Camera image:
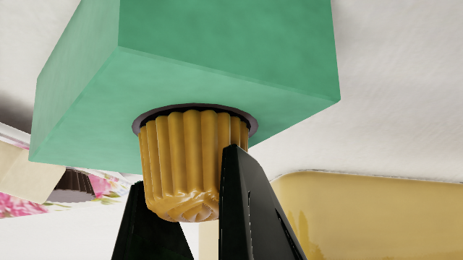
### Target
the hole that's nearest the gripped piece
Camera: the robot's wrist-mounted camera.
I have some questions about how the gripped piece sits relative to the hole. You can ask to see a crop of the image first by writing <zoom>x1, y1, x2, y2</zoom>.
<zoom>50, 40, 240, 230</zoom>
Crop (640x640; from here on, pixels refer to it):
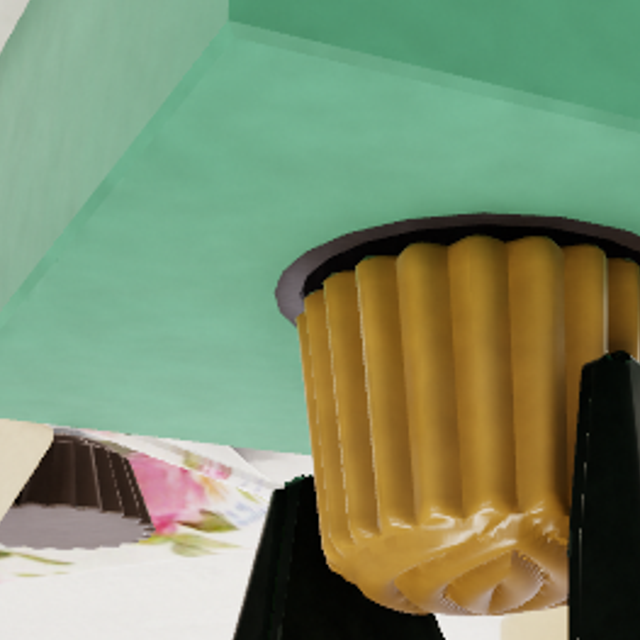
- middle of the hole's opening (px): [489, 301]
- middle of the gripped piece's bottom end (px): [483, 312]
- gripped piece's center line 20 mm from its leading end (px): [494, 568]
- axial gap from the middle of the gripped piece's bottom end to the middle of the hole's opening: 2 mm
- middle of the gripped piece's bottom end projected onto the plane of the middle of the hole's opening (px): [483, 291]

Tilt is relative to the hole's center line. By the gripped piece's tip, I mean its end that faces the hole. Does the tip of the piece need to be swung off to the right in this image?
Yes.

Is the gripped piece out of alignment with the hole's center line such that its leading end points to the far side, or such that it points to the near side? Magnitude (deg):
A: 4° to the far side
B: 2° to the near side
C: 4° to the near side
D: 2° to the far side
D

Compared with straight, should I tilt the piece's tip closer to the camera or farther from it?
Closer to the camera.

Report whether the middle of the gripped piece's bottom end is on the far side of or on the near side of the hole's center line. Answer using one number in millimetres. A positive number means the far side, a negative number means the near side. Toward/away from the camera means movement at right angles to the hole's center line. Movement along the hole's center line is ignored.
-2
